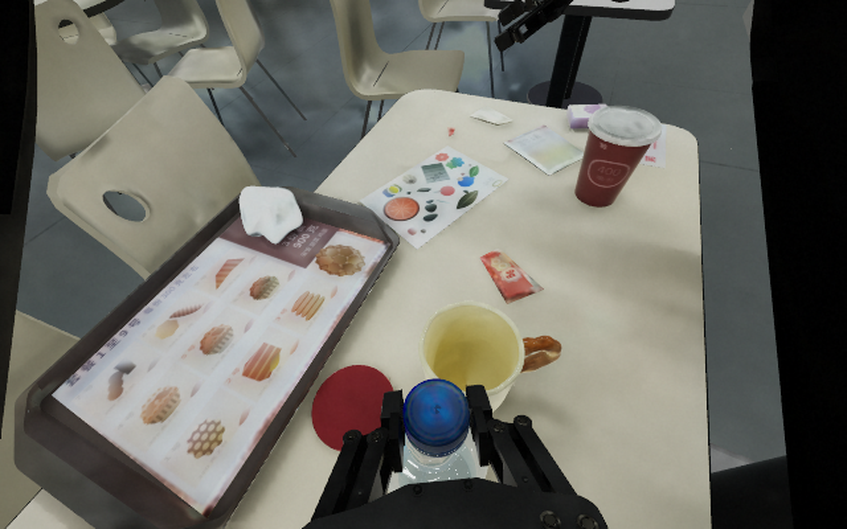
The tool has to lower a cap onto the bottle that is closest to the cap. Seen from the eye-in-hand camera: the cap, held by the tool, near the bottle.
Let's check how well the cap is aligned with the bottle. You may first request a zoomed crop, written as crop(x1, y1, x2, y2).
crop(360, 360, 500, 500)
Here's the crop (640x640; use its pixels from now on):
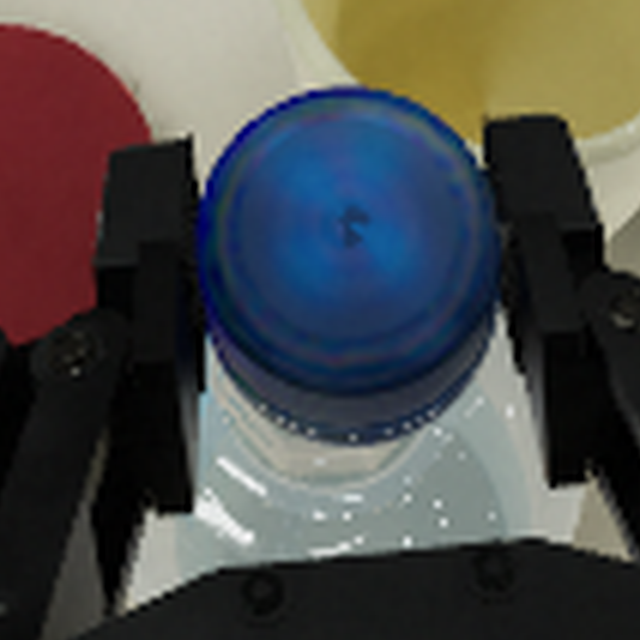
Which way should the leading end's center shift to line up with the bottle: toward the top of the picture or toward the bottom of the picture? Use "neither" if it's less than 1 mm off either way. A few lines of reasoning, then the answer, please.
Leading end at (349, 288), bottle at (320, 326)
Gap along the axis ≈ 5.9 mm
Pushed straight on, it lands at (350, 301)
Its miss has a component of 24.4 px toward the top of the picture
Scale that way ≈ 9.82 px/mm
Offset = 24.4 / 9.82 = 2.5 mm
Answer: Down
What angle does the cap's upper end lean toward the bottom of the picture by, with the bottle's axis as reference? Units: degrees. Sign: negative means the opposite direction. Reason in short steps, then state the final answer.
Leading end at (349, 288)
10 mm back along its center line: (348, 251)
If it were straight, that would be at (347, 262)
The difference has a component of 11.2 px toward the top of the picture
At about 10.29 px/mm, that's 11.2 / 10.29 = 1.1 mm
Its upper end leans asin(1.1 / 10) = 6° that way, so its leading end points toward the bottom of the picture
Answer: -6
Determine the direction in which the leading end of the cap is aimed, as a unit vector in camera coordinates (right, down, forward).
[0.04, 0.70, 0.72]
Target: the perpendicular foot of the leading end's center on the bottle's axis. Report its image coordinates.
(318, 313)
